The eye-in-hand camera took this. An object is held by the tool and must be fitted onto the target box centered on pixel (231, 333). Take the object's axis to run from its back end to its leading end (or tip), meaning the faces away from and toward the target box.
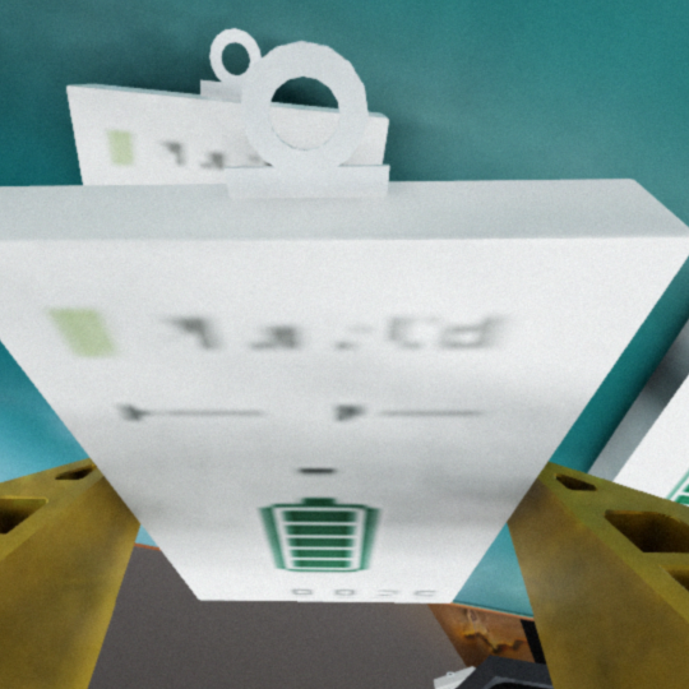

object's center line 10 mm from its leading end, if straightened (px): (319,492)

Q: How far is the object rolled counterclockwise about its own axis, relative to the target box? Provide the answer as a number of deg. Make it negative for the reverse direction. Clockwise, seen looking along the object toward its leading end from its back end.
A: 6

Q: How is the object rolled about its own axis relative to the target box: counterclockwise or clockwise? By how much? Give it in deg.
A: counterclockwise, 6 degrees

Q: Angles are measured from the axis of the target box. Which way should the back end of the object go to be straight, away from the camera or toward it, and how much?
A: Toward the camera, 13 degrees.

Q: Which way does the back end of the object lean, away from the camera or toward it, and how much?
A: Away from the camera, 13 degrees.
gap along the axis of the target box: 44.7 mm
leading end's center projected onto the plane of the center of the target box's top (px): (322,344)

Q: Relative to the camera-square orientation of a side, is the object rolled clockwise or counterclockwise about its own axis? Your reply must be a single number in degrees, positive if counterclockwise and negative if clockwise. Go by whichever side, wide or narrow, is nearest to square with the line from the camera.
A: 2
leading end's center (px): (320,454)
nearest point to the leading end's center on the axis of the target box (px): (191,440)
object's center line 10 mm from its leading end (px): (319,498)

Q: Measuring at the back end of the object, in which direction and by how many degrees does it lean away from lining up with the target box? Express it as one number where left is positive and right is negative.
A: -3°

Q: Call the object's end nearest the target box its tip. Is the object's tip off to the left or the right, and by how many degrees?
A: The left, 3°
